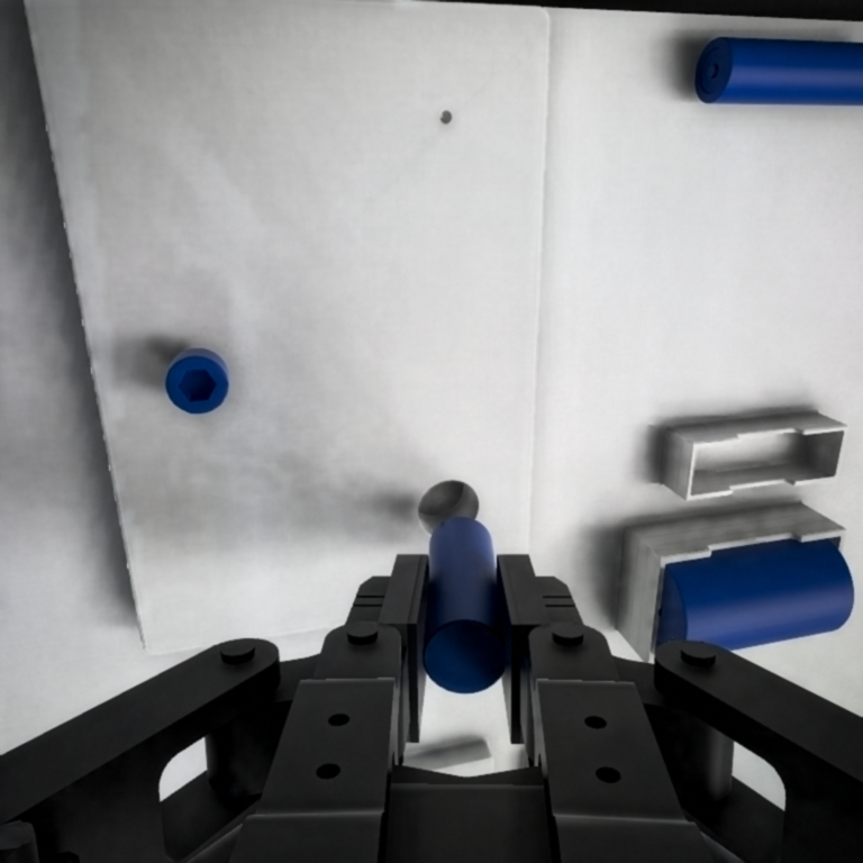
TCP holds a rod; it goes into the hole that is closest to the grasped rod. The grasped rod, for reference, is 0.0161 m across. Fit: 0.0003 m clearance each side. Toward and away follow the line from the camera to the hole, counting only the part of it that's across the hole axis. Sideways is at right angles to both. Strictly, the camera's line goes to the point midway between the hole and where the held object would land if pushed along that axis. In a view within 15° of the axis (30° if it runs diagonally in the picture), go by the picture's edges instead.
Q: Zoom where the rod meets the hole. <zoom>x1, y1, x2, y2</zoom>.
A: <zoom>360, 410, 630, 680</zoom>
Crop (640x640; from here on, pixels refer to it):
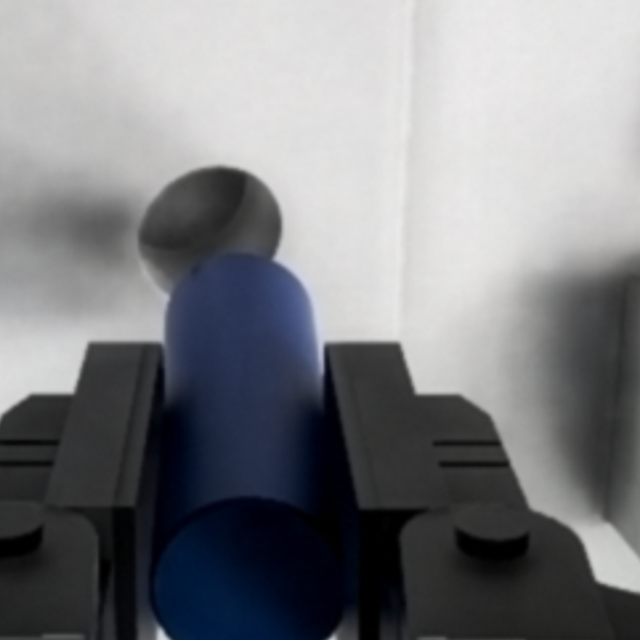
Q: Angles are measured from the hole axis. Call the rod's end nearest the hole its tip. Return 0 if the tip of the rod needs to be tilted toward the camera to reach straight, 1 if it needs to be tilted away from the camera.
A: 0
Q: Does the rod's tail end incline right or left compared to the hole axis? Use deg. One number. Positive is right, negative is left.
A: -12
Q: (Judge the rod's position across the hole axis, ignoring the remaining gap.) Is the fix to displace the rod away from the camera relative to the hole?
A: No
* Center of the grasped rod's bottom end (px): (239, 320)
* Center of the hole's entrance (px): (210, 235)
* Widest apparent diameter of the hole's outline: 149 px
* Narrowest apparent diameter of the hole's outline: 128 px
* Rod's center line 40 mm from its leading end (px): (246, 525)
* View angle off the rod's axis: 25 deg
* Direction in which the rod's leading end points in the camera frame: [0.03, -0.28, 0.96]
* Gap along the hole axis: 12 mm
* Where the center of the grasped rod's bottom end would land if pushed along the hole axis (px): (209, 269)
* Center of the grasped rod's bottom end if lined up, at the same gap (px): (241, 285)
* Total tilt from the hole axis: 16 deg
